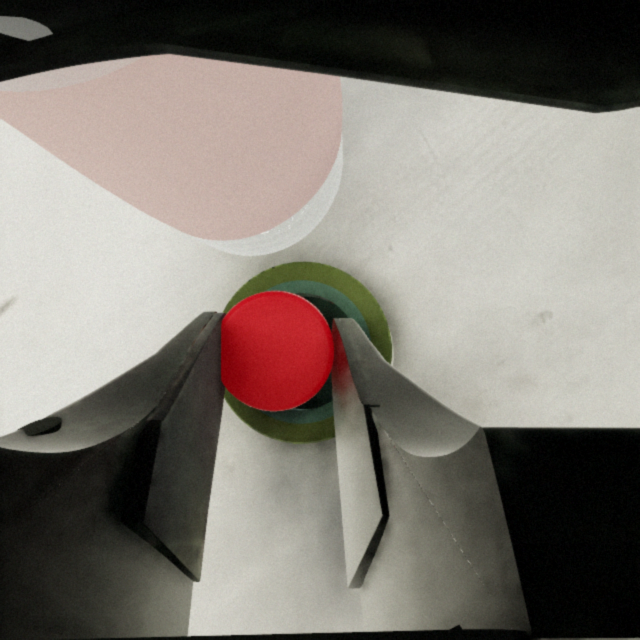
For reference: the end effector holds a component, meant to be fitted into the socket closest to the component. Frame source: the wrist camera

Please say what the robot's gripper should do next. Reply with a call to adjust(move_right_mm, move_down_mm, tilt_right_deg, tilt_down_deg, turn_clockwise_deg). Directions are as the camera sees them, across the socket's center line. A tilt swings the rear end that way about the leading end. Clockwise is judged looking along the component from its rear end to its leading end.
adjust(4.4, 0.1, -10, -8, 0)
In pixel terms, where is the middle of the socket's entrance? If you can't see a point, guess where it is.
(299, 351)
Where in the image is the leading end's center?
(275, 348)
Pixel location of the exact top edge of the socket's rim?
(300, 293)
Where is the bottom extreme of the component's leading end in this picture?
(275, 405)
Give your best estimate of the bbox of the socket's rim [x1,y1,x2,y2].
[243, 293, 358, 409]
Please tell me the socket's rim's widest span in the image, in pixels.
117 px
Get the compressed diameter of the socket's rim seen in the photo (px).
114 px
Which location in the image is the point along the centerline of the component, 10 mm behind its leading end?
(274, 351)
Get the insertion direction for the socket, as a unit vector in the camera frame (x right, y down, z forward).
[0.15, 0.11, 0.98]
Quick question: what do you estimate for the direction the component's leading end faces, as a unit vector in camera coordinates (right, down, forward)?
[-0.03, -0.04, 1.00]
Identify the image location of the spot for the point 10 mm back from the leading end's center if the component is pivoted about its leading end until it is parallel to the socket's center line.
(267, 345)
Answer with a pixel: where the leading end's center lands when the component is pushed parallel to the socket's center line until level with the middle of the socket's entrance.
(285, 350)
